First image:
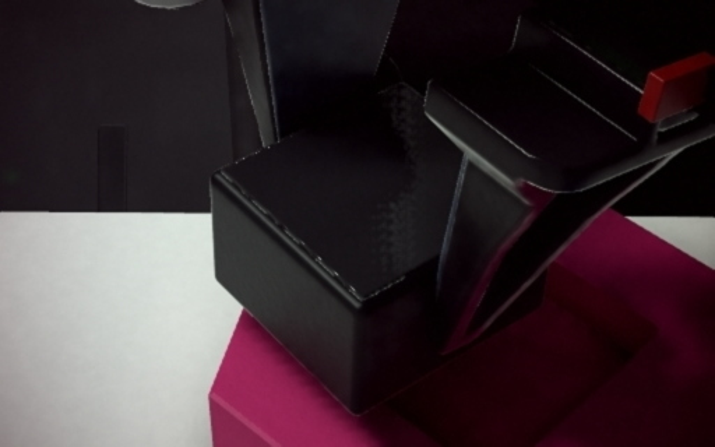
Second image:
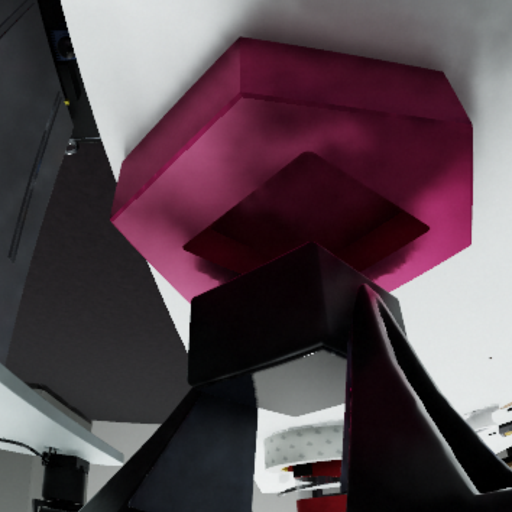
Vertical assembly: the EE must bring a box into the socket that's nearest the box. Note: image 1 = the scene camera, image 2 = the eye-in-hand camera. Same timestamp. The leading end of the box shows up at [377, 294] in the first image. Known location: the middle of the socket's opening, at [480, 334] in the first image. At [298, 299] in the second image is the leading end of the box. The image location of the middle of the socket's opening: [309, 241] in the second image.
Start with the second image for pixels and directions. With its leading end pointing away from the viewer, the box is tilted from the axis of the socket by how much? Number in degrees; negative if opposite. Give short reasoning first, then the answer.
If it were straight, the box would be seen about 63° from end-on
It's seen about 61° from end-on
Its rear end leans 63 - 61 = 2° toward the viewer, so its leading end points away from the viewer
So: +2
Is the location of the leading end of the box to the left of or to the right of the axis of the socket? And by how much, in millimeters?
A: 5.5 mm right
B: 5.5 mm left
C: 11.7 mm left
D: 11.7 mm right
B
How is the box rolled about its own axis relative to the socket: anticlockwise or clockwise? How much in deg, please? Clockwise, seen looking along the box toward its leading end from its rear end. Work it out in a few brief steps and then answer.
Across its leading end, its midline runs from [242, 322] to [361, 270]
Matched to the socket, that would run from [249, 325] to [355, 267]
So it's rolled about 8° clockwise
So: Clockwise, 8°
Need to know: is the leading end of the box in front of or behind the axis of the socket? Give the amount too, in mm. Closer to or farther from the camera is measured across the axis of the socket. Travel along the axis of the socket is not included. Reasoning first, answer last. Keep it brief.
The second image: leading end at [298, 299], socket at [309, 241]
The first image: leading end at [377, 294], socket at [480, 334]
Let g be the gap along the axis, d the offset away from the second image's camera, and s the offset to the right in the second image
s ≈ -5.5 mm
In the second image it looks 18.4 mm out along the axis: 0.83 g + 0.56 d + 0.01 s = 18.4
In the first image it looks -21.7 mm across the axis (right is positive): -0.98 d + 0.21 s = -21.7
Solving: g = 8.1 mm, d = 21.0 mm
So: Behind, 21.0 mm
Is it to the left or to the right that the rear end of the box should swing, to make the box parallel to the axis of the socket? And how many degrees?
Right, 1°
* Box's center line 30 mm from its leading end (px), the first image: [383, 185]
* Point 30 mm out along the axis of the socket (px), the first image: [490, 230]
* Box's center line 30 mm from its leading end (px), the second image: [306, 387]
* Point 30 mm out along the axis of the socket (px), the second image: [321, 333]
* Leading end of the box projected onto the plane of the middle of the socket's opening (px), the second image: [295, 278]
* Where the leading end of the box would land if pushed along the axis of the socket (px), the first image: [377, 320]
